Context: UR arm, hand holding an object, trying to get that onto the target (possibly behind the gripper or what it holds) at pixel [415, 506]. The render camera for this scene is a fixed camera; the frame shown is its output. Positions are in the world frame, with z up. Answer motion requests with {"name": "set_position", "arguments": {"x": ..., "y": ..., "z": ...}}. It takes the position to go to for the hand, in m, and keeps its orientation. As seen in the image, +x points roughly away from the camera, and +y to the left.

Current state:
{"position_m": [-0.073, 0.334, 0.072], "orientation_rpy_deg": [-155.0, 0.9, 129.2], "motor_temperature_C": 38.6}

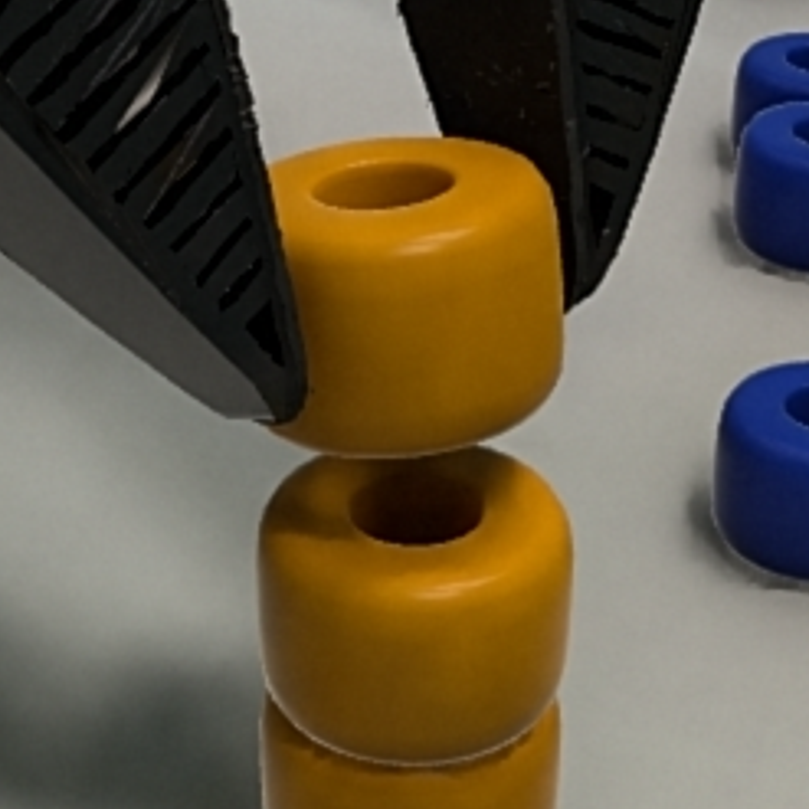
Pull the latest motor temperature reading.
38.6 C
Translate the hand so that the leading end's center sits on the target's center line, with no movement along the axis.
{"name": "set_position", "arguments": {"x": -0.075, "y": 0.333, "z": 0.072}}
